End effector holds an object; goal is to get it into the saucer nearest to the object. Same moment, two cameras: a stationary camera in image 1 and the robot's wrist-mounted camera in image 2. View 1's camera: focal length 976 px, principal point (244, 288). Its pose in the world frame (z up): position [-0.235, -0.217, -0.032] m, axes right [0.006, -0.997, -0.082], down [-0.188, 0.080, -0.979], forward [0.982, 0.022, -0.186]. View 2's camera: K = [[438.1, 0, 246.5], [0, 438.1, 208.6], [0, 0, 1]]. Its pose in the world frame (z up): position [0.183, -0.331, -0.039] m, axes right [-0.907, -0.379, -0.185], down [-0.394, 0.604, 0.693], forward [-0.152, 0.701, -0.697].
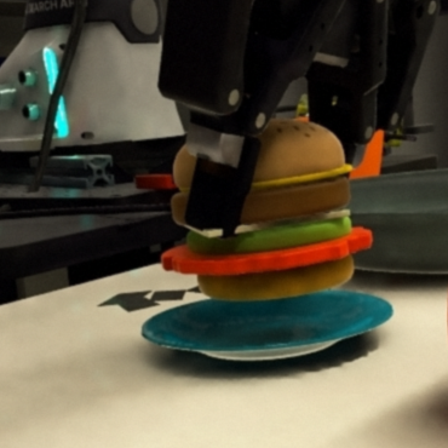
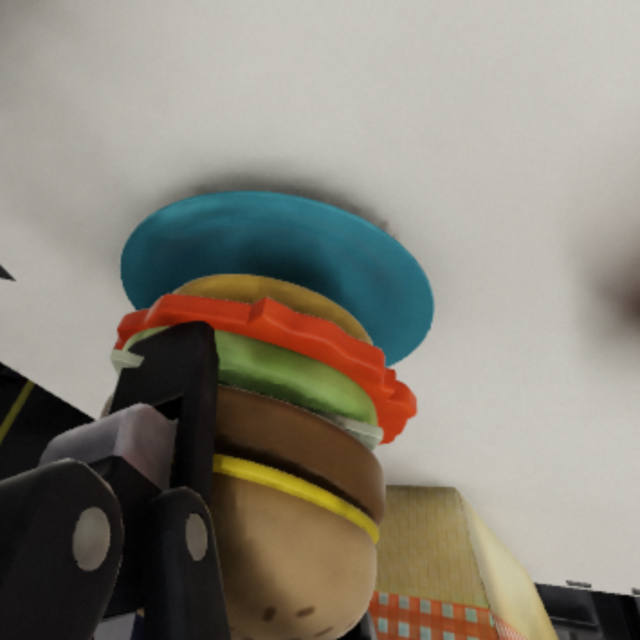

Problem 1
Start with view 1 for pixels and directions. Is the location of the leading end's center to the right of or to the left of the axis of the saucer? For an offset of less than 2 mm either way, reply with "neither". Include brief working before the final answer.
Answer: Leading end at (276, 287), saucer at (266, 315)
Gap along the axis ≈ 10.9 mm
Pushed straight in, it lands at (278, 314)
Its miss has a component of 12.2 px to the right
Scale that way ≈ 2.52 px/mm
Offset = 12.2 / 2.52 = 4.8 mm
Answer: Right

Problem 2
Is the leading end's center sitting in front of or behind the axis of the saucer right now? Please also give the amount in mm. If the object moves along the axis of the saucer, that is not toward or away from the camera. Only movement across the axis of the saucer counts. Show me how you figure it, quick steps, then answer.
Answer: View 1: leading end at (276, 287), saucer at (266, 315)
View 2: leading end at (265, 332), saucer at (270, 310)
Let g be the gap along the axis, d the offset away from view 1's camera, and s the offset to the right in view 1
s ≈ 4.8 mm
In view 1 it looks 11.0 mm out along the axis: 0.98 g + 0.22 d = 11.0
In view 2 it looks -0.1 mm across the axis (right is positive): -0.94 d + 0.34 s = -0.1
Solving: g = 10.8 mm, d = 1.8 mm
Answer: Behind, 1.8 mm
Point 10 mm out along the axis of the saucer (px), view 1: (264, 291)
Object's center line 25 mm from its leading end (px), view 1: (270, 224)
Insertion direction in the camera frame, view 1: [0.08, 0.98, 0.19]
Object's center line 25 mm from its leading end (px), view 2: (247, 420)
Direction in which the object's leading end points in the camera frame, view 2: [0.21, -0.70, 0.69]
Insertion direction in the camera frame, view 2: [0.18, -0.69, 0.70]
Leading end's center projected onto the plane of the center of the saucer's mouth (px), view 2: (271, 301)
